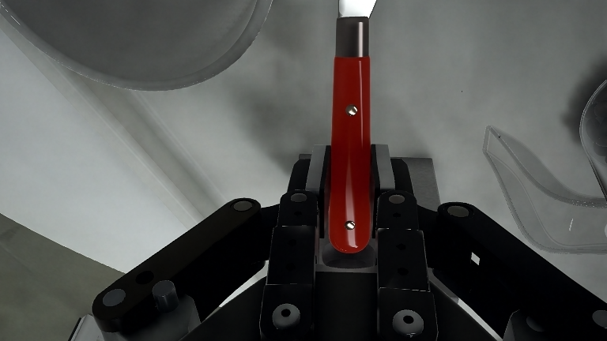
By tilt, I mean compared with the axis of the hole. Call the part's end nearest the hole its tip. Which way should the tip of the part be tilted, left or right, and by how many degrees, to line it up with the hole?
Left, 2 degrees

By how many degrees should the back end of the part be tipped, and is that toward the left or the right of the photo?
2°, toward the right.

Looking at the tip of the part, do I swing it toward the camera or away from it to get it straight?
Away

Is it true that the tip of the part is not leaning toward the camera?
No

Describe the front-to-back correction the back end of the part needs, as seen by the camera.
Leaning toward the camera
